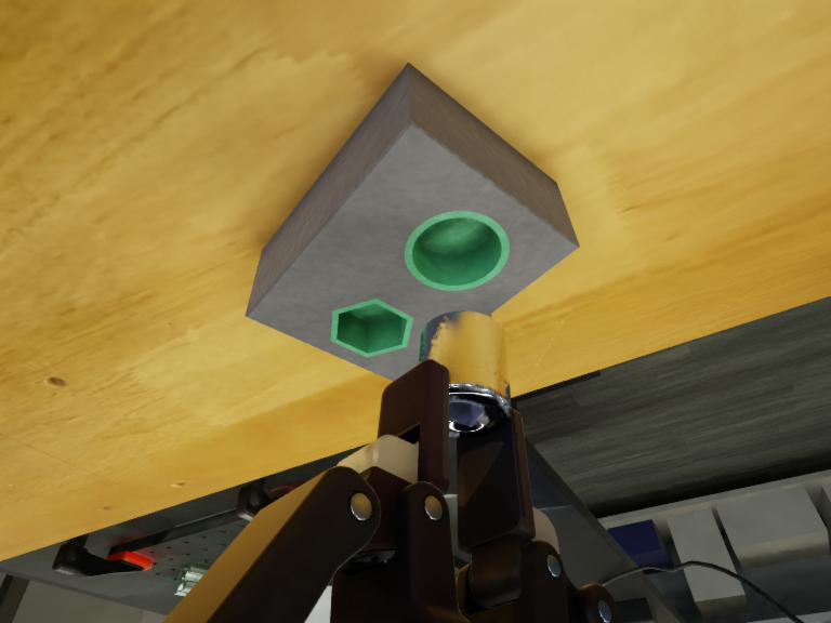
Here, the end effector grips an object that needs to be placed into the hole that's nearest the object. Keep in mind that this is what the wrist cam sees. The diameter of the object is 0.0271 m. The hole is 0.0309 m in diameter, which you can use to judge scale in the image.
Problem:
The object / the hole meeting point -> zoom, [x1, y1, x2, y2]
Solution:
[270, 120, 600, 450]
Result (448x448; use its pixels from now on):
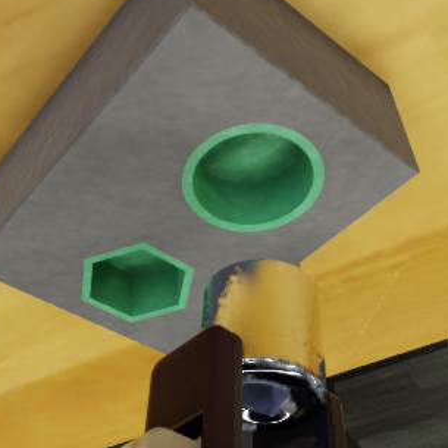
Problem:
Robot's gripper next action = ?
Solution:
Swing the object's rear end 6° right, pivoting on its leading end. Shift the object 7.2 mm to the near side. Then push it straight in.
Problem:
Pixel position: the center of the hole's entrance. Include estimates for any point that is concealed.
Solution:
(252, 181)
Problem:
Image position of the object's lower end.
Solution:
(262, 297)
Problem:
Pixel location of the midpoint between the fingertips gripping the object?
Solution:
(246, 380)
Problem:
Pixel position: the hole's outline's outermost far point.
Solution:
(257, 224)
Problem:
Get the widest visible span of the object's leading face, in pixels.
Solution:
117 px
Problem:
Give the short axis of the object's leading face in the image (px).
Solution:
75 px
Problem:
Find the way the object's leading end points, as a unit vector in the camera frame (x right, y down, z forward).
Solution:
[0.08, -0.73, 0.68]
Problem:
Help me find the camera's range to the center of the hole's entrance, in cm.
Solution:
18.6 cm
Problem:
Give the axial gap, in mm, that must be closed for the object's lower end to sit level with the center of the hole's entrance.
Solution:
32.4 mm
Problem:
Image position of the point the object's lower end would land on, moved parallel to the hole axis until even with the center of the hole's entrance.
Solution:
(251, 202)
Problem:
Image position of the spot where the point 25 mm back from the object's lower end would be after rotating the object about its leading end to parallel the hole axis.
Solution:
(272, 390)
